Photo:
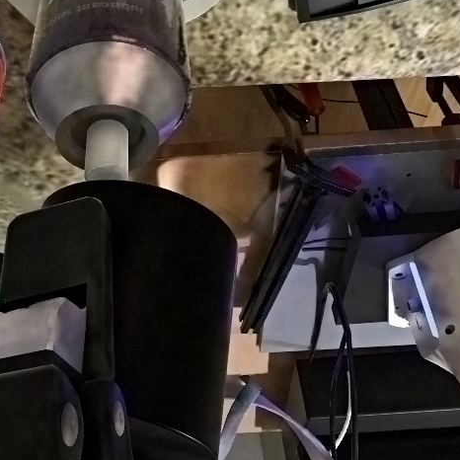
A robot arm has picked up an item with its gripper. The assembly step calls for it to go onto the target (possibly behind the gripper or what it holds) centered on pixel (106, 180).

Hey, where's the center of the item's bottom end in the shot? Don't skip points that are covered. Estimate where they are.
[137, 239]

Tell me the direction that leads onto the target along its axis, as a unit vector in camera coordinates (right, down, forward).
[-0.03, -0.73, 0.68]

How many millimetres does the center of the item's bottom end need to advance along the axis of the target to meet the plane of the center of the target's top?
17.5 mm

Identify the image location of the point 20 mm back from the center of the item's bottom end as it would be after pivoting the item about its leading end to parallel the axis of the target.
[138, 313]

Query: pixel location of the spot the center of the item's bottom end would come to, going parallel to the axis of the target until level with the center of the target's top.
[136, 184]

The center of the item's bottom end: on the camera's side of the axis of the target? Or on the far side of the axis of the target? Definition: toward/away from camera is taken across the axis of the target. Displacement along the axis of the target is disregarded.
Far side

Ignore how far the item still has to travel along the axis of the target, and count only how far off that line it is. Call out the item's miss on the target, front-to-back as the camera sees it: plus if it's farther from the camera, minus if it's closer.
+1.9 mm

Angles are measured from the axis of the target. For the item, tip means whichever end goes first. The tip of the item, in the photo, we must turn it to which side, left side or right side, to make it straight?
left

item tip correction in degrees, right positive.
-12

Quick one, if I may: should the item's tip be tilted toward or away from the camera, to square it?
Away
